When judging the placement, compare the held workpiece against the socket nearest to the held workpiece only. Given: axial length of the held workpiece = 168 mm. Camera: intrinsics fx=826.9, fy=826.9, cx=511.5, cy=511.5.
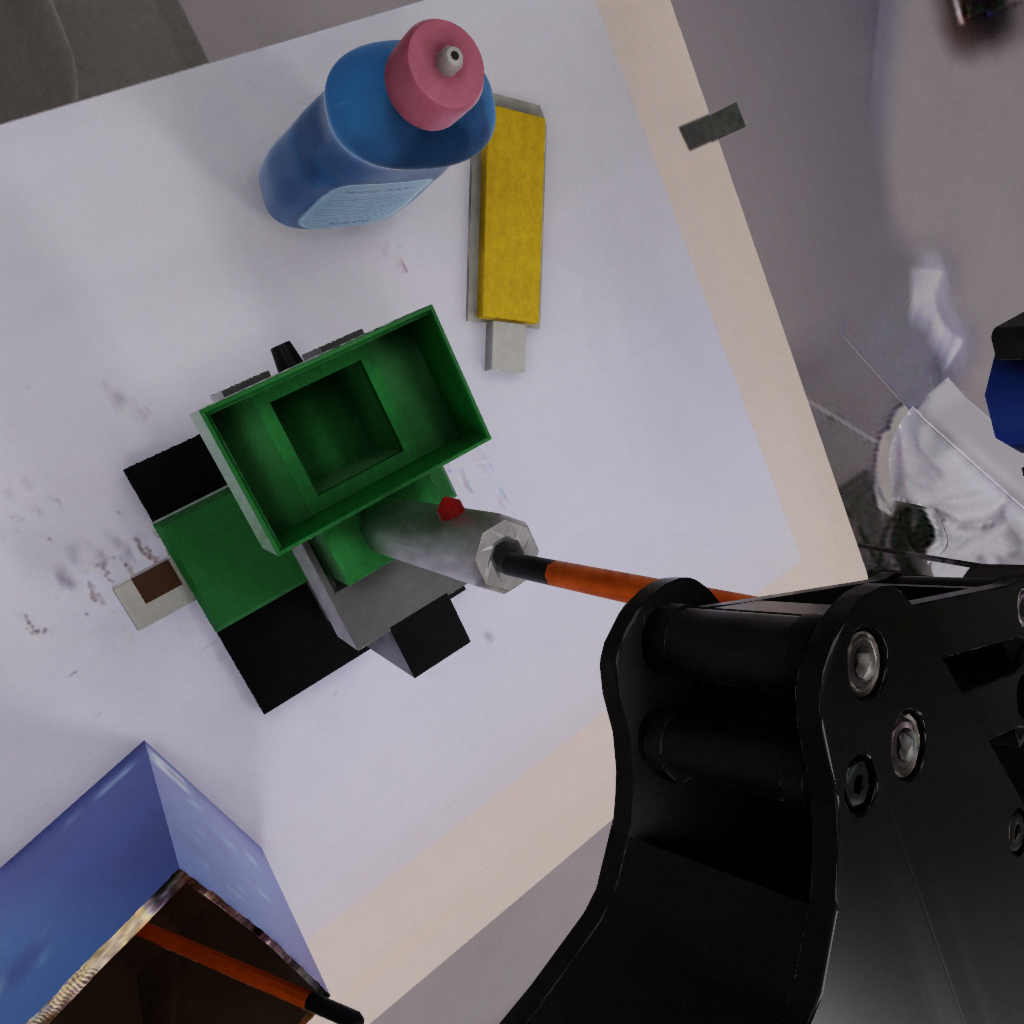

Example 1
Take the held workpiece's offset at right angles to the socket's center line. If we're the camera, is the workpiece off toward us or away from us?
toward us
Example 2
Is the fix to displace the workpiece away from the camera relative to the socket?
Yes
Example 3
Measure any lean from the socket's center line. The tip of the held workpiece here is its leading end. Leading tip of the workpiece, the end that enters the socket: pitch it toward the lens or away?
Away
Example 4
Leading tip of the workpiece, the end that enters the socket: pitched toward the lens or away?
Toward the lens
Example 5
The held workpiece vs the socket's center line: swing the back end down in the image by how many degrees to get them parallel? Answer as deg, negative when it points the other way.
1
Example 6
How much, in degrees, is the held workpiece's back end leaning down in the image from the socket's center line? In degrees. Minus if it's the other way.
-1
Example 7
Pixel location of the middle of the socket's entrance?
(507, 555)
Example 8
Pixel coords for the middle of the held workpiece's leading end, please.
(506, 563)
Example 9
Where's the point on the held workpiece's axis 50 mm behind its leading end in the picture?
(604, 583)
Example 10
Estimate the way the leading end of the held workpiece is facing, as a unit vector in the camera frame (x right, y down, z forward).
[-0.50, -0.05, 0.87]
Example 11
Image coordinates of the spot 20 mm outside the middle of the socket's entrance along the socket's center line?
(539, 563)
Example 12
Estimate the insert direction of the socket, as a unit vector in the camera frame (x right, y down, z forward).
[-0.47, -0.07, 0.88]
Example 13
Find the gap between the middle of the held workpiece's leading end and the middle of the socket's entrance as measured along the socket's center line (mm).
6 mm
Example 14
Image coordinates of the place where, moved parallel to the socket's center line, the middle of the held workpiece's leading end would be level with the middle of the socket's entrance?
(498, 561)
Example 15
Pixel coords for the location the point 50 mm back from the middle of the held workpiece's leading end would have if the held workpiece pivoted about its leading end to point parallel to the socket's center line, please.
(598, 587)
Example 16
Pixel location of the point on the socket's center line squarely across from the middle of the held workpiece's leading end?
(516, 557)
